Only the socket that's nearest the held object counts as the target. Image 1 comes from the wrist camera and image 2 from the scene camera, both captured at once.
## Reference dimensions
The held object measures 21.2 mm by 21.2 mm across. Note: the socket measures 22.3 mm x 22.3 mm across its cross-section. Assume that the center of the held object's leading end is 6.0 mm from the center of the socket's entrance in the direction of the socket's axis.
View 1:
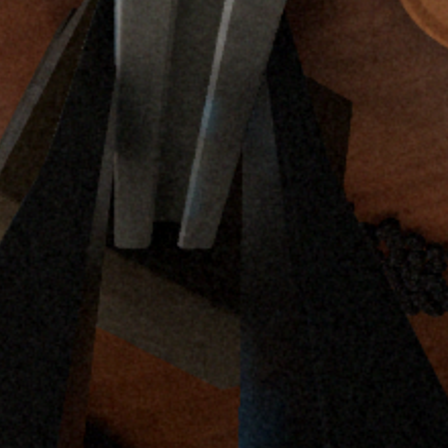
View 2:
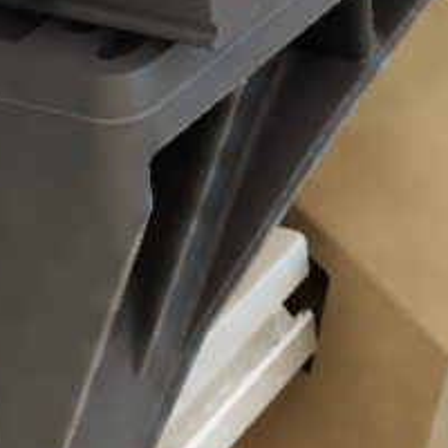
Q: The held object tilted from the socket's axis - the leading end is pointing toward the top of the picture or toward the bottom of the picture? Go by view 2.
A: up
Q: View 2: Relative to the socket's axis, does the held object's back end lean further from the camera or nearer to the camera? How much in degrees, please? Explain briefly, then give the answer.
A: If it were straight, the held object would be seen about 61° from end-on
It's seen about 47° from end-on
Its back end leans 61 - 47 = 14° nearer to the camera, so its leading end points further from the camera
=> nearer, 14°
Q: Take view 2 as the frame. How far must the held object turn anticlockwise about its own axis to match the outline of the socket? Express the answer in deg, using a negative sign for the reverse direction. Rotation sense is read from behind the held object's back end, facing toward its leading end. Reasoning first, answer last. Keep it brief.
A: Across its leading end, its midline runs from [186, 262] to [311, 294]
Matched to the socket, that would run from [187, 245] to [310, 311]
So it's rolled about 17° anticlockwise
=> -17
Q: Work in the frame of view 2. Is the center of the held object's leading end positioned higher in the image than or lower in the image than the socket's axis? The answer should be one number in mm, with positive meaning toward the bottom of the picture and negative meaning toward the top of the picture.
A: -1.9
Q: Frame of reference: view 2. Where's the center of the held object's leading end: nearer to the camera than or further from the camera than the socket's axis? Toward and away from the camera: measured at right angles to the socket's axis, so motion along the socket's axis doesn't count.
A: nearer
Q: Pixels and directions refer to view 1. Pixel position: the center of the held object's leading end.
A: [165, 195]
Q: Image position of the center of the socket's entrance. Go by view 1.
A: [163, 185]
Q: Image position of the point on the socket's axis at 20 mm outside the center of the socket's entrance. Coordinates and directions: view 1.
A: [201, 156]
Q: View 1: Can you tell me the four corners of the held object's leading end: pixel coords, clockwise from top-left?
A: [121, 146], [211, 148], [213, 249], [113, 247]
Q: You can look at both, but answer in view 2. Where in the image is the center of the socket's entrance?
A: [273, 280]
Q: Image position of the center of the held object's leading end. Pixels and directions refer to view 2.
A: [248, 277]
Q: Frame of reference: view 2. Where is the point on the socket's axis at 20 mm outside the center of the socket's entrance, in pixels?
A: [165, 333]
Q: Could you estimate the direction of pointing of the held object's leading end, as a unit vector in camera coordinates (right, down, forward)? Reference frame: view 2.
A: [0.52, -0.54, 0.67]
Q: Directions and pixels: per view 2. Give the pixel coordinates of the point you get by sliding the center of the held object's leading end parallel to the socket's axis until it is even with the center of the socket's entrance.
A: [280, 262]
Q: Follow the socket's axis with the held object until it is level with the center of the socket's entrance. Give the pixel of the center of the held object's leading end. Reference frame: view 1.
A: [154, 203]
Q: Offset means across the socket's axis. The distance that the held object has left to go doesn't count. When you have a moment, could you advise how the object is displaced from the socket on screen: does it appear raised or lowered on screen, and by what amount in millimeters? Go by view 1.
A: Lowered, 4.2 mm
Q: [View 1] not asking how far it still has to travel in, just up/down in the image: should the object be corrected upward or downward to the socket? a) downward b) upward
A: b
